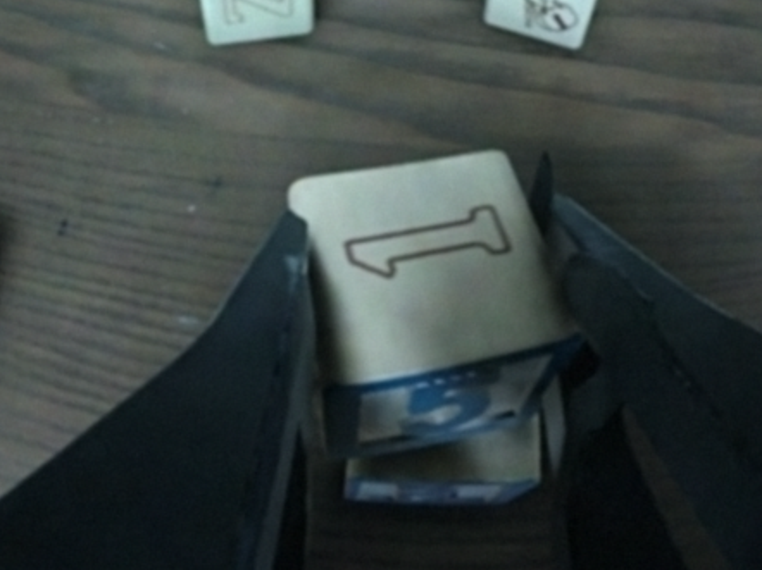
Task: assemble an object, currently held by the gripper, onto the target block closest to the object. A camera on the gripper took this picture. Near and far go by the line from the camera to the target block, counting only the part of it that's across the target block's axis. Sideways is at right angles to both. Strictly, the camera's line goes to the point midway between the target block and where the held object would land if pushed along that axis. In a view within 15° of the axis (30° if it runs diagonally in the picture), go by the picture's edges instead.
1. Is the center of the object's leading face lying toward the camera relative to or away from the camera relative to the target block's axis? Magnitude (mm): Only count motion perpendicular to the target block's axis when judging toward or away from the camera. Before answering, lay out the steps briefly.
Bottom at (410, 357), target block at (449, 393)
Gap along the axis ≈ 6.4 mm
Pushed straight on, it lands at (406, 369)
Its miss has a component of 8.3 px away from the camera
Scale that way ≈ 5.8 px/mm
Offset = 8.3 / 5.8 = 1.4 mm
=> Away, 1.4 mm
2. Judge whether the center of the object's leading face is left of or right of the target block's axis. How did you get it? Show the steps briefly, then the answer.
Bottom at (410, 357), target block at (449, 393)
Gap along the axis ≈ 6.4 mm
Pushed straight on, it lands at (406, 369)
Its miss has a component of 49.2 px left
Scale that way ≈ 6.25 px/mm
Offset = 49.2 / 6.25 = 7.9 mm
=> Left
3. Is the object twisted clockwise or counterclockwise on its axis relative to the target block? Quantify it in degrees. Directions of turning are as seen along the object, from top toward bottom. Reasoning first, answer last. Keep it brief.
Across its bottom, its midline runs from (312, 372) to (503, 337)
Matched to the target block, that would run from (312, 351) to (507, 358)
So it's rolled about 15° counterclockwise
=> Counterclockwise, 15 deg
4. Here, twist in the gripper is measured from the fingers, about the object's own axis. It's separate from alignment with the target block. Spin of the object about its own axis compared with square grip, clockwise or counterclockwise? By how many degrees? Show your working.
Across its bottom, its midline runs from (312, 372) to (503, 337)
Square in the fingers, that would run from (311, 357) to (506, 352)
So it's rolled about 10° counterclockwise
=> Counterclockwise, 10 deg
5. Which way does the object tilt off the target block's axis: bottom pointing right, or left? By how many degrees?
Right, 3 deg
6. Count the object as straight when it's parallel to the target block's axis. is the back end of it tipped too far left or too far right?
left
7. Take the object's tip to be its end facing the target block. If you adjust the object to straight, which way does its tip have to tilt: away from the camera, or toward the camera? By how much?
Away from the camera, 6 degrees
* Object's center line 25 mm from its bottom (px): (425, 276)
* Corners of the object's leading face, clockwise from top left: (298, 290), (476, 261), (532, 421), (328, 463)
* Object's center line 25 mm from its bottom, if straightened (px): (428, 294)
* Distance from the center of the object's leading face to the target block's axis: 8.0 mm
